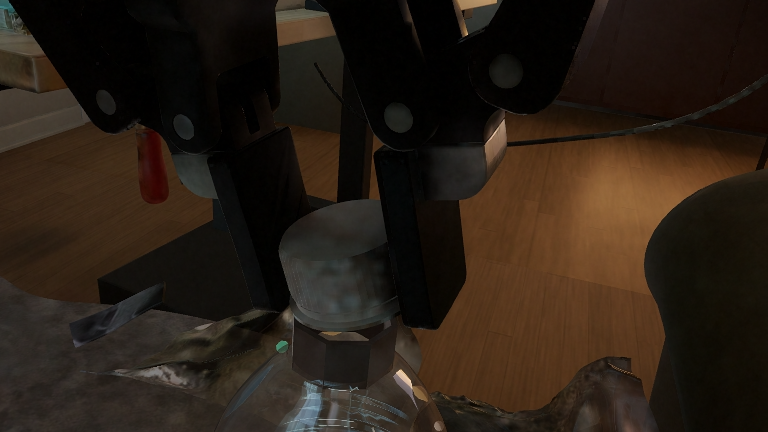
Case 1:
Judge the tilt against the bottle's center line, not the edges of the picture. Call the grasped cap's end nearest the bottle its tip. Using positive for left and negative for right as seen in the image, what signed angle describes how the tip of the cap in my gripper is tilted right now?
-17°

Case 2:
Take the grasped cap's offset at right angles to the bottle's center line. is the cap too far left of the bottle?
no

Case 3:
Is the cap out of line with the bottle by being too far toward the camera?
Yes

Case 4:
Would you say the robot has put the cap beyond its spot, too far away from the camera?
No

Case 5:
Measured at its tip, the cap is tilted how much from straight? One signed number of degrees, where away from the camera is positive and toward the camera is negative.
+2°

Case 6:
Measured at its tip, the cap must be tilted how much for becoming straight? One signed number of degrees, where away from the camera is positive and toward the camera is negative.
-2°
